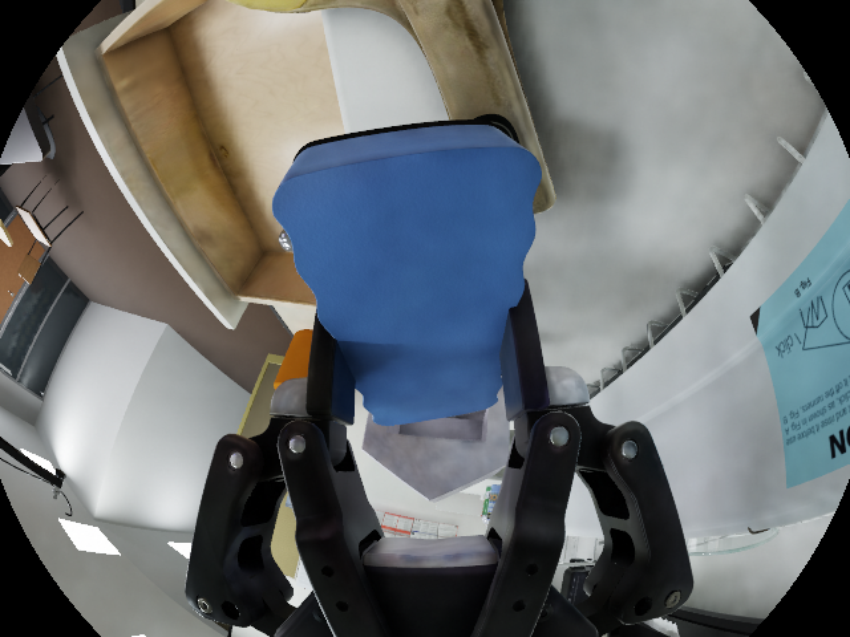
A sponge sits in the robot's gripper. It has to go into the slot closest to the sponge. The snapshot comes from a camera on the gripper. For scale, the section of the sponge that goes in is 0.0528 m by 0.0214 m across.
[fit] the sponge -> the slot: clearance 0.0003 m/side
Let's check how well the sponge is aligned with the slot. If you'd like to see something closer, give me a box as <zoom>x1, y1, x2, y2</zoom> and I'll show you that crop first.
<zoom>220, 60, 710, 550</zoom>
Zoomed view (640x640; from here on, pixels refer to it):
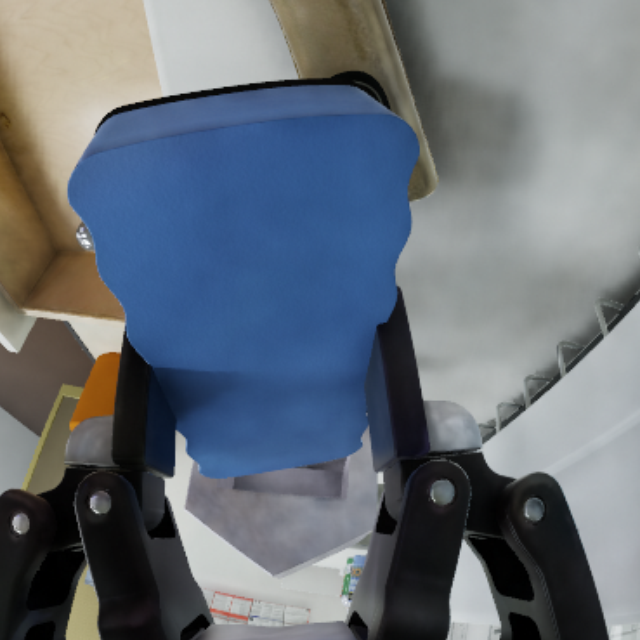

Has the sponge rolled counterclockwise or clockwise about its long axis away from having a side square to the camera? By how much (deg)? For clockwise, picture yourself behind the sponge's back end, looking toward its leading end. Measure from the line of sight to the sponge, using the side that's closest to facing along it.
Counterclockwise, 3 degrees

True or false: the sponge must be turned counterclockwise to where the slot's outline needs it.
False
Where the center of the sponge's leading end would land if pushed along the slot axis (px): [283, 468]
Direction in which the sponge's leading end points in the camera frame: [0.08, 0.66, 0.75]

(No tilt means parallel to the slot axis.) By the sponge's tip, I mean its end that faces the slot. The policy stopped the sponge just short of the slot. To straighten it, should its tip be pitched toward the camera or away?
Its tip should be pitched away from the camera.
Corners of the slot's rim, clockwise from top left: [224, 438], [350, 447], [347, 498], [216, 487]
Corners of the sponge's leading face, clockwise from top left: [209, 425], [337, 403], [353, 456], [214, 480]
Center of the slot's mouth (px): [283, 468]
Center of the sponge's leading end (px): [278, 441]
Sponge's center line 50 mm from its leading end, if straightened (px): [266, 365]
